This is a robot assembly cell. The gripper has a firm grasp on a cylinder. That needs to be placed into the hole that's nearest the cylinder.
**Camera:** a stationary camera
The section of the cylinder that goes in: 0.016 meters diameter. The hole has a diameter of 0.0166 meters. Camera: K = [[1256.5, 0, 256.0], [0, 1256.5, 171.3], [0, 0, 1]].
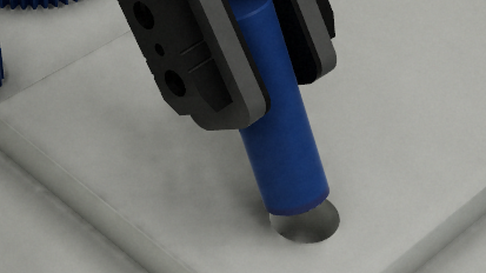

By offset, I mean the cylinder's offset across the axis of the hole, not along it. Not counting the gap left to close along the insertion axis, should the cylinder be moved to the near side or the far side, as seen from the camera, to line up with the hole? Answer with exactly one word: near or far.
far

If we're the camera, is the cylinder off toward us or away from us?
toward us

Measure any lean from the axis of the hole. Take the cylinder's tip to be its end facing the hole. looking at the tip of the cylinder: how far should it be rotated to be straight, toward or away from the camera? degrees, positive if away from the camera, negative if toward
+15.7°

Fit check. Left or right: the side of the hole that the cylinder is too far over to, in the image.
Left

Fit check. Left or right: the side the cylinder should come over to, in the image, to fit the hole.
Right

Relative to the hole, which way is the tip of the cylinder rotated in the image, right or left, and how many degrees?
Right, 21.8 degrees
